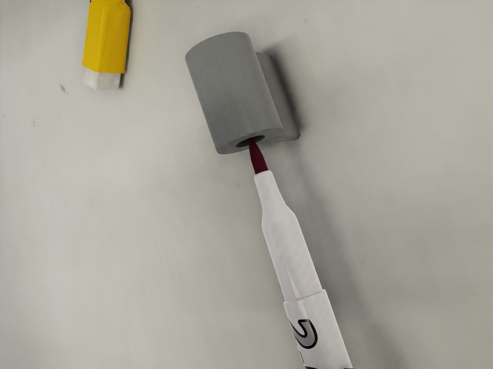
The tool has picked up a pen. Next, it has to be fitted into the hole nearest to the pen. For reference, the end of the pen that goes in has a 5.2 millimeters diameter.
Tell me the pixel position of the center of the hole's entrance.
[250, 141]
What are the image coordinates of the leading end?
[250, 138]
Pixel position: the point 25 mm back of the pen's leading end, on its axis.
[283, 235]
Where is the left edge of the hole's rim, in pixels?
[235, 146]
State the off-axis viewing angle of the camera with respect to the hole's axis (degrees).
78.2
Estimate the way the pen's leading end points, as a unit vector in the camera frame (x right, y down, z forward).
[-0.31, -0.94, 0.14]
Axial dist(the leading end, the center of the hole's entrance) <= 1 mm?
Yes
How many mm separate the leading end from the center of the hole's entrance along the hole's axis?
0.5 mm
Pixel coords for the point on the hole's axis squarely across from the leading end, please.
[250, 143]
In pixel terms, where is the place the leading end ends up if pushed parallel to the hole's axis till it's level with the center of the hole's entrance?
[249, 136]
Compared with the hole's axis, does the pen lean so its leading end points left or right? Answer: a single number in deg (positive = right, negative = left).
0.6
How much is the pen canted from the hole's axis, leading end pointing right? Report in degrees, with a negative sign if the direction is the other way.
0.6
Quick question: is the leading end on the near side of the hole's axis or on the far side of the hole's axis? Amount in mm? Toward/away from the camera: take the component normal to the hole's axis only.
5.3 mm to the near side
